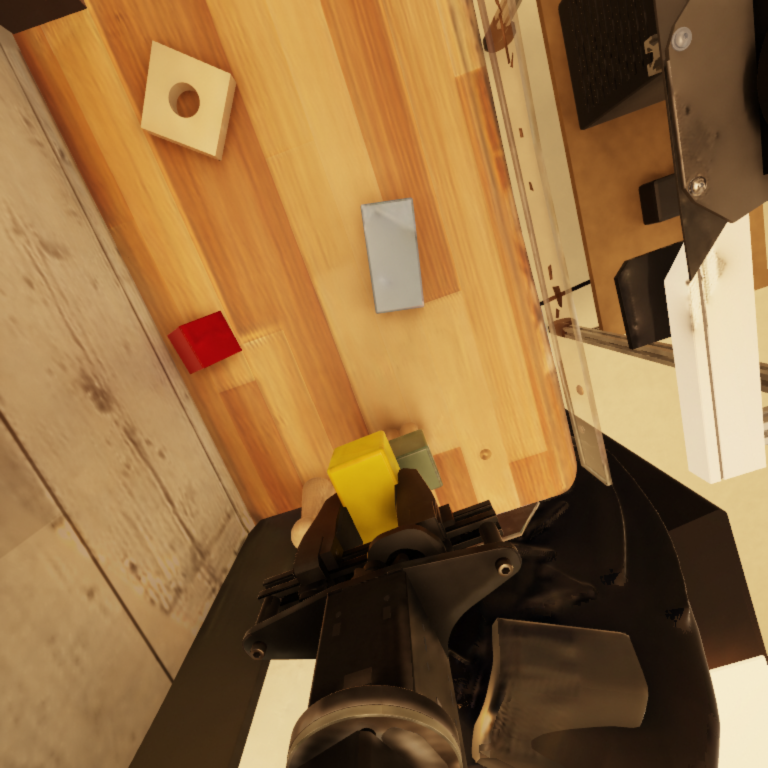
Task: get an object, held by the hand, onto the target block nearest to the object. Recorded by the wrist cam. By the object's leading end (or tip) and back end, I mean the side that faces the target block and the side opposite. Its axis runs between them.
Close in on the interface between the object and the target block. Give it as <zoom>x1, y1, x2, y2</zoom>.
<zoom>290, 400, 480, 590</zoom>
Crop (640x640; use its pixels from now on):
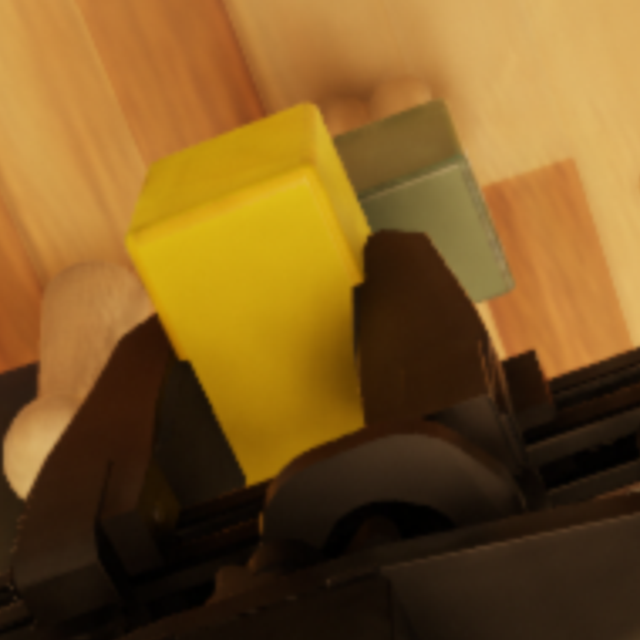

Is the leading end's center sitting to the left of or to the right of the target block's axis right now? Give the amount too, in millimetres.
19.5 mm left

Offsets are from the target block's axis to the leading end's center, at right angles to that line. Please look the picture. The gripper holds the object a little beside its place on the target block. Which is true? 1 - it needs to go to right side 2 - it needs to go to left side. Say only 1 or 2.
1

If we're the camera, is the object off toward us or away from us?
toward us

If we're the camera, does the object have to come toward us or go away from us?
away from us

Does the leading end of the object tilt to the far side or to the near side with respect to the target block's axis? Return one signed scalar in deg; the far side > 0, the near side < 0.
3

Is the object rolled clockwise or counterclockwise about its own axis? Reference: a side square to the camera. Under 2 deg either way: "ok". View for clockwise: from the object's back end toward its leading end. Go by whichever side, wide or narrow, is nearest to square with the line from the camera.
Counterclockwise

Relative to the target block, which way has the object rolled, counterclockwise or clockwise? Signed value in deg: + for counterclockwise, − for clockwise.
1

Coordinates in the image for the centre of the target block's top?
[414, 254]

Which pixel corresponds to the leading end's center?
[302, 291]

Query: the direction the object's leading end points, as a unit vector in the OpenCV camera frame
[0.00, -0.21, 0.98]

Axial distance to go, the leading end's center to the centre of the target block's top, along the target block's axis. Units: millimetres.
14.9 mm

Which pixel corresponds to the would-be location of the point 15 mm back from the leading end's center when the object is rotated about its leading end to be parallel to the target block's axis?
[304, 343]

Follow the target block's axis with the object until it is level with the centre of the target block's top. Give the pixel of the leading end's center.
[300, 247]
